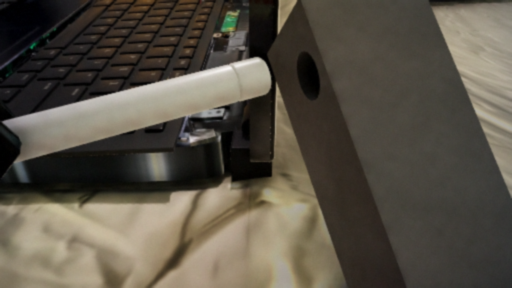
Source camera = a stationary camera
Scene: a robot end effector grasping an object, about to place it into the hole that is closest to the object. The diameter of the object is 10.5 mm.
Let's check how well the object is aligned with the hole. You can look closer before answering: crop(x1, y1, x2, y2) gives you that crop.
crop(130, 0, 350, 220)
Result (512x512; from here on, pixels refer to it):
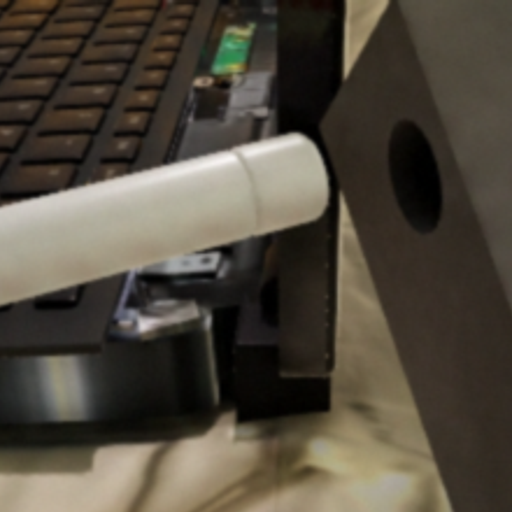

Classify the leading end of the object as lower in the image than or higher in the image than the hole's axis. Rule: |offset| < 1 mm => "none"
Higher

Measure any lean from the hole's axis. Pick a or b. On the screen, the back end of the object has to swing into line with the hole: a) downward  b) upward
b

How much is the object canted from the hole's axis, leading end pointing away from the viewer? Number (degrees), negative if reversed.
0

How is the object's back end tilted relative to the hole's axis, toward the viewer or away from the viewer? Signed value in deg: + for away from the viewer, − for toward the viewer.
0

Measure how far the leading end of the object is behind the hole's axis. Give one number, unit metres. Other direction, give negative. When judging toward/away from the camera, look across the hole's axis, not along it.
-0.0039

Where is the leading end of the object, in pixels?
[315, 173]

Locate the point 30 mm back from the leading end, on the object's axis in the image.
[70, 238]

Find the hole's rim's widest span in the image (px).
118 px

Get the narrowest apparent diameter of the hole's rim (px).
48 px

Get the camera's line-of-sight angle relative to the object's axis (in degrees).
71°

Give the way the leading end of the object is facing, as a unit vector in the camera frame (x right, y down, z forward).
[0.92, -0.28, 0.28]

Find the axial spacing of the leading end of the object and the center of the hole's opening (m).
0.0140 m

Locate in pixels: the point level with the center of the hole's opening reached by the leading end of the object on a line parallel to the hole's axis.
[421, 149]

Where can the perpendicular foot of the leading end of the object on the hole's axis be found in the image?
[311, 201]

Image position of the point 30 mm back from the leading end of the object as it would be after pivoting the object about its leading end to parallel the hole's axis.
[68, 230]
